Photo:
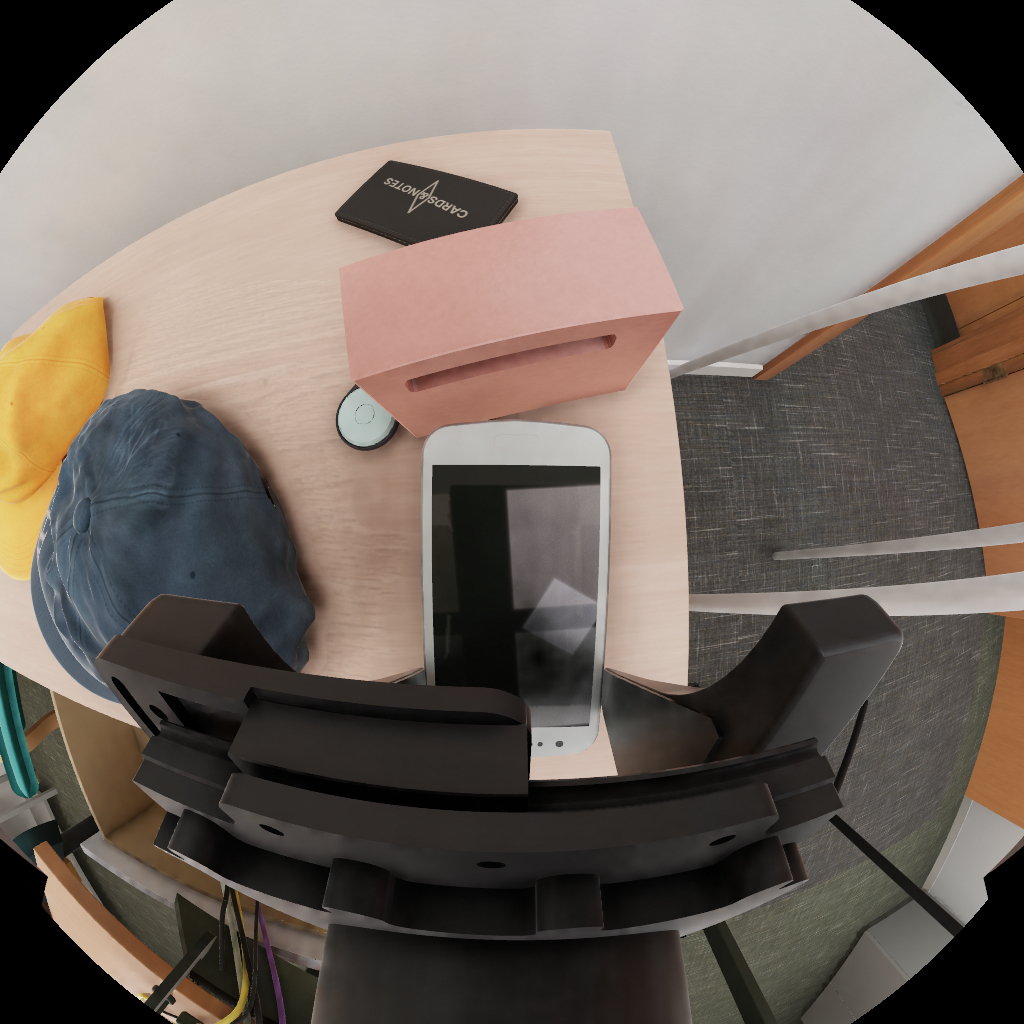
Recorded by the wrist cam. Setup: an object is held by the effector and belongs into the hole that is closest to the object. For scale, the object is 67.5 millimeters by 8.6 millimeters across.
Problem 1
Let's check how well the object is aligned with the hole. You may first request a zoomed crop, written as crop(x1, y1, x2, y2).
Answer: crop(240, 210, 850, 820)
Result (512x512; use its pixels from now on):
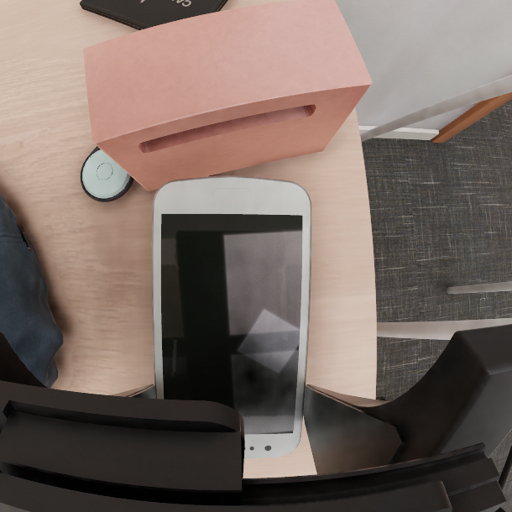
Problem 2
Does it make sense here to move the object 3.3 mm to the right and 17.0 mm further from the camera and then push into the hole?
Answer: Not yet. That move goes the wrong way. Tilt the object's back end 14° to the right and 3° nearer to the camera, pivoting on its leading end. Shift the object 3.3 mm to the right and 17.0 mm nearer to the camera. Then guide it straight in.
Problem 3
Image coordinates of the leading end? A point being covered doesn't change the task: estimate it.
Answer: [232, 175]
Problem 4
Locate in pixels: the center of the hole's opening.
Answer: [228, 126]
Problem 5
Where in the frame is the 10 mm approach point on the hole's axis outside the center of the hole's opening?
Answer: [234, 150]
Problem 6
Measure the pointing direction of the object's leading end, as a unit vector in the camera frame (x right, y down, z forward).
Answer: [0.01, -1.00, -0.03]
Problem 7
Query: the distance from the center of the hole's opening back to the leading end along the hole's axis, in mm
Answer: 15.3
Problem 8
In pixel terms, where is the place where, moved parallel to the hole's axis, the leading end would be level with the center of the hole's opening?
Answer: [224, 143]
